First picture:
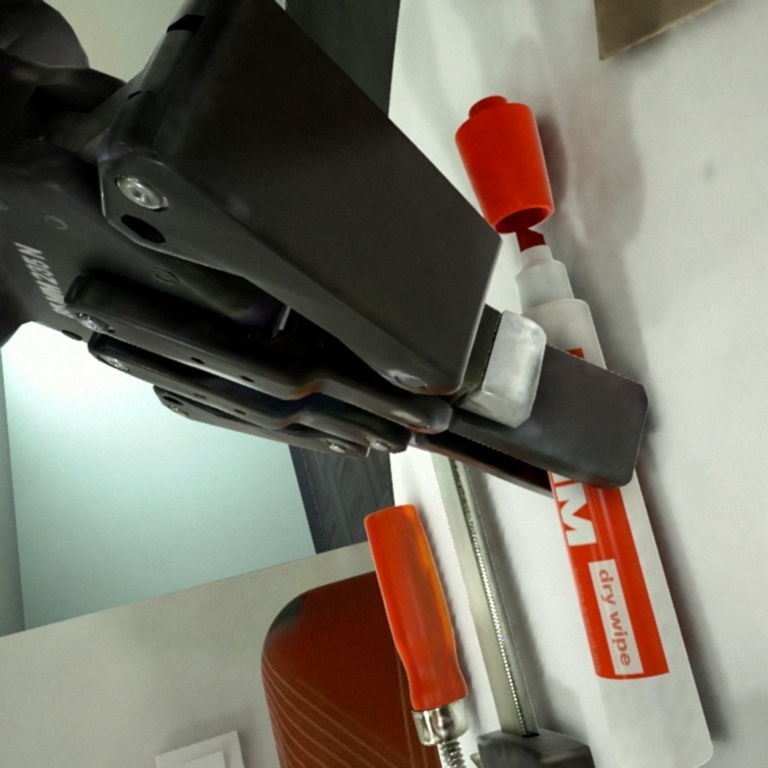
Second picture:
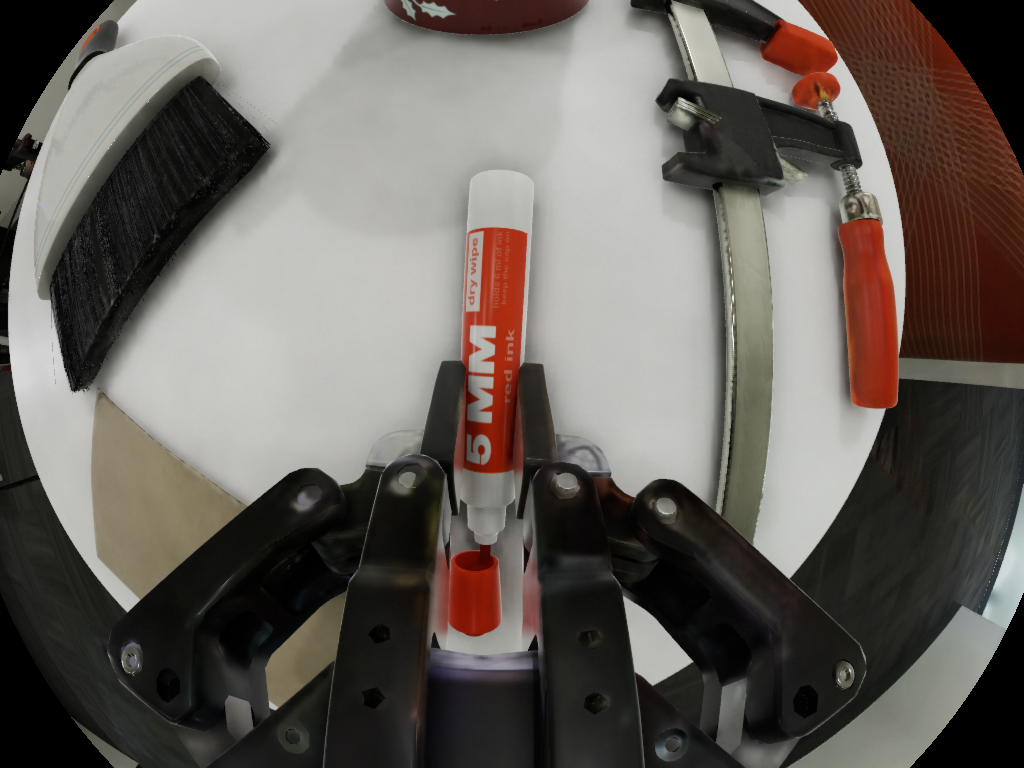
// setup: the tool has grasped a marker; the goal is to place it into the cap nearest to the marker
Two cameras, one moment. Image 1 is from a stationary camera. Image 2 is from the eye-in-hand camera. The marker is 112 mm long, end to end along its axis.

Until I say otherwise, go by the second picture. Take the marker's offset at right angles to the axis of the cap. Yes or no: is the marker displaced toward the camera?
No
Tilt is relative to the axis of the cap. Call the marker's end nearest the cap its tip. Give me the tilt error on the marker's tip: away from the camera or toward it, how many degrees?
Away from the camera, 2°
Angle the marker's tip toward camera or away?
toward
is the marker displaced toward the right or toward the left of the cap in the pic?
toward the right
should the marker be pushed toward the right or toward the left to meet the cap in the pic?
toward the left
